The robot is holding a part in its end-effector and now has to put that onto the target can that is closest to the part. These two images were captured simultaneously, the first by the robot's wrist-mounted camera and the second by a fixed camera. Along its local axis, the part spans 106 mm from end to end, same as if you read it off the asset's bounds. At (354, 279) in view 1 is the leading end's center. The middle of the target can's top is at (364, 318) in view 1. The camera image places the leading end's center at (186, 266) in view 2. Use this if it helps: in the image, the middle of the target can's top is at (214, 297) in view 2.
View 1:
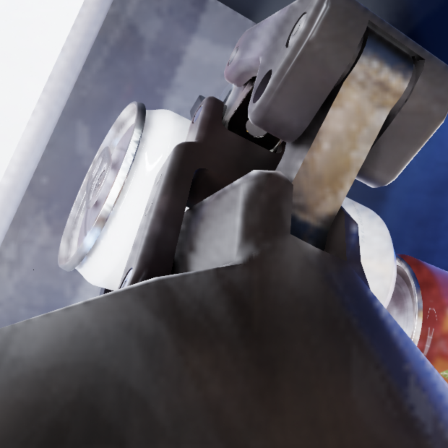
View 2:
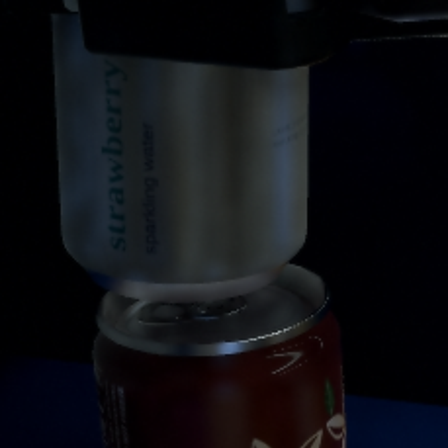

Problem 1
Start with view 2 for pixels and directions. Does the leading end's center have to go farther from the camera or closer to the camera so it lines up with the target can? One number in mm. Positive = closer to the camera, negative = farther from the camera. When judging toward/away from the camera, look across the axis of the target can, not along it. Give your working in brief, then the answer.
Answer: View 2: leading end at (186, 266), target can at (214, 297)
View 1: leading end at (354, 279), target can at (364, 318)
Let g be the gap along the axis, d the offset away from view 2's camera, and s the offset to the right in view 2
s ≈ -5.9 mm
In view 2 it looks 7.9 mm out along the axis: 0.93 g + 0.38 d = 7.9
In view 1 it looks -12.9 mm across the axis (down is positive): -0.97 d - 0.26 s = -12.9
Solving: g = 2.4 mm, d = 14.9 mm
Final answer: 14.9

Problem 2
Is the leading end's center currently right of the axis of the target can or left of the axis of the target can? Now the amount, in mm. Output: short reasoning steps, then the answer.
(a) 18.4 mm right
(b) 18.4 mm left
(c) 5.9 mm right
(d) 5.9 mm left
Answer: Leading end at (186, 266), target can at (214, 297)
Gap along the axis ≈ 2.5 mm
Pushed straight on, it lands at (187, 276)
Its miss has a component of 25.2 px left
Scale that way ≈ 4.3 px/mm
Offset = 25.2 / 4.3 = 5.9 mm
Final answer: d
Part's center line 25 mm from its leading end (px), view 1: (306, 261)
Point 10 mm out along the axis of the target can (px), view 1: (344, 311)
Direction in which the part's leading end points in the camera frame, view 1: [0.79, 0.39, 0.47]
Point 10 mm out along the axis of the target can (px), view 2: (211, 257)
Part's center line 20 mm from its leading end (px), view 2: (185, 187)
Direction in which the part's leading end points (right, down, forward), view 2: [-0.04, 0.94, 0.34]
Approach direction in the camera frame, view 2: [0.03, 0.94, 0.34]
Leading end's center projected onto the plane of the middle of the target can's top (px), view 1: (358, 281)

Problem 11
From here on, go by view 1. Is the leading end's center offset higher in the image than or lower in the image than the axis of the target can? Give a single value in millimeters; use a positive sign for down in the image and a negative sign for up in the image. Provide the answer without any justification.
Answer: -12.5
